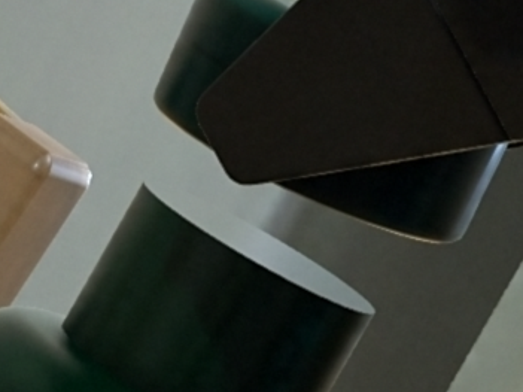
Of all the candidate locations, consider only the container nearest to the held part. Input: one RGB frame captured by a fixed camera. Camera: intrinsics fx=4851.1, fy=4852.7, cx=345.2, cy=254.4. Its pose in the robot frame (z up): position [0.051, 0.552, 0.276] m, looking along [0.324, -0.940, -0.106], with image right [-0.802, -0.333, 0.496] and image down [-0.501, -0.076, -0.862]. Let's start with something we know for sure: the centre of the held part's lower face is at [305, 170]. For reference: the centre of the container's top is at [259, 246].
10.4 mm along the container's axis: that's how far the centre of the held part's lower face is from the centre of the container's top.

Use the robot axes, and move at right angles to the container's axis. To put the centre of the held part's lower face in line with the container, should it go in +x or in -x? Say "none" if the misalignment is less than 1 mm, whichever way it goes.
none
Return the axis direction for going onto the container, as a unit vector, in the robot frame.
[0.00, 0.00, -1.00]
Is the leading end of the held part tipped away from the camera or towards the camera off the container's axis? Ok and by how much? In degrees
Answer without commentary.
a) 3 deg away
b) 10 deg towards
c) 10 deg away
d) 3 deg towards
a
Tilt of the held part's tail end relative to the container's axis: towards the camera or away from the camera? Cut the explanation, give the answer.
towards
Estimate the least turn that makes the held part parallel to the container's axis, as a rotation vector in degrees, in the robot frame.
[5, -4, 0]
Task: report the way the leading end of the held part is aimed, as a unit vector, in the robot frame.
[-0.06, -0.09, -0.99]
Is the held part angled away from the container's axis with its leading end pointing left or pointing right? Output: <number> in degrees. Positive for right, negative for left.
5
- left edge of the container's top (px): [142, 179]
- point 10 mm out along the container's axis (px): [302, 171]
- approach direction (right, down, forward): [-0.50, 0.86, 0.11]
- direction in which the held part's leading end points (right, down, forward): [-0.42, 0.89, 0.17]
